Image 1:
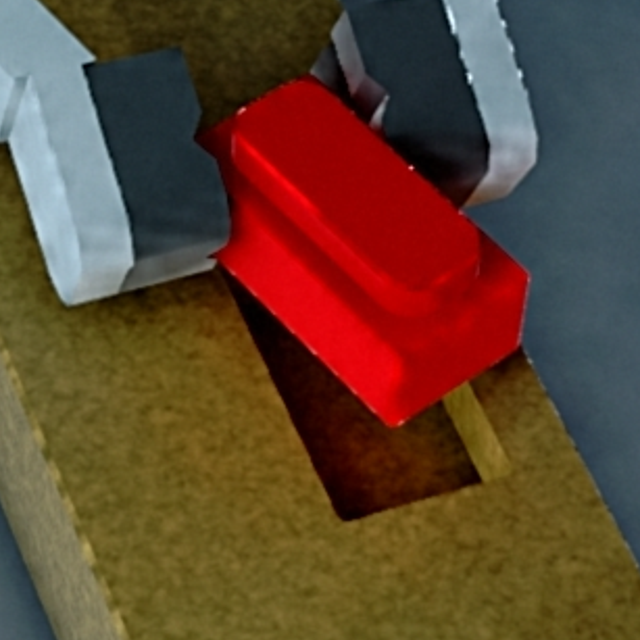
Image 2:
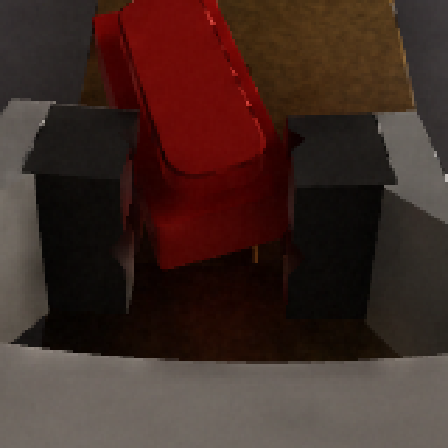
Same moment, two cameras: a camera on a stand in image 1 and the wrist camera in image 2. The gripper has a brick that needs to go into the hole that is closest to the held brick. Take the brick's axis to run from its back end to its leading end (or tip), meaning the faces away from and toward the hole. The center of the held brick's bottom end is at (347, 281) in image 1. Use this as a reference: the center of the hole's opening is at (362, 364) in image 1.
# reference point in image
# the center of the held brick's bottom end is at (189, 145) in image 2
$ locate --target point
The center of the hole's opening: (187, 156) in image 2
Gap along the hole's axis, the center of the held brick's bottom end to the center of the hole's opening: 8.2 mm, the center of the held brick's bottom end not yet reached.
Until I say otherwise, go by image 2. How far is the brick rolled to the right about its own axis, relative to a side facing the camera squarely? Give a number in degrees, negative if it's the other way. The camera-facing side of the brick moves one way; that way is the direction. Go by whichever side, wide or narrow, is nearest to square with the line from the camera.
14

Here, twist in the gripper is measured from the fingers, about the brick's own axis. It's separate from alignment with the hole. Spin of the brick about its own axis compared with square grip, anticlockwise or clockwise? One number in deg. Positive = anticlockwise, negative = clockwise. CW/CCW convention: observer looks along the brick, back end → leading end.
20

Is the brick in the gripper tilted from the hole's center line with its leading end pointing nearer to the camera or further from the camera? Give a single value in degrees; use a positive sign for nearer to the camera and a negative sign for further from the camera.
-1

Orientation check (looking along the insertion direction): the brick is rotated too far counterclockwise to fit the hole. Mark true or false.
True

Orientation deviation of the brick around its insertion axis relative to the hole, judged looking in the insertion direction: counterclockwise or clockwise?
counterclockwise

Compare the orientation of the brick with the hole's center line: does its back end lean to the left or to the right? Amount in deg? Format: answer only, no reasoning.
0 degrees

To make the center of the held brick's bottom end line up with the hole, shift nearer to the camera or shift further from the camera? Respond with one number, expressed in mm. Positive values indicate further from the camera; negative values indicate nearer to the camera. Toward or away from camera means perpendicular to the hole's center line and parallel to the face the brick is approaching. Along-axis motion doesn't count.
3.9

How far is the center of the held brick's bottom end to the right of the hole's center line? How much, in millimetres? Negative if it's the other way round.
0.3
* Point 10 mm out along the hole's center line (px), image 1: (369, 298)
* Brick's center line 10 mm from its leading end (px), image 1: (354, 211)
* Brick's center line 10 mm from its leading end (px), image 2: (186, 96)
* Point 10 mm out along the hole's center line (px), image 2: (185, 112)
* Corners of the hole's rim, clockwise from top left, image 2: (132, 63), (251, 65), (256, 266), (109, 262)
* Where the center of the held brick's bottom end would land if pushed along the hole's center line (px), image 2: (191, 180)
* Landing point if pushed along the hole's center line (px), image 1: (341, 335)

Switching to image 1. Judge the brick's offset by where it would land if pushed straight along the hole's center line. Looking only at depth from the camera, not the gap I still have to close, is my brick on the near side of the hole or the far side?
It's on the far side.

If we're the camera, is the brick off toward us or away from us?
away from us
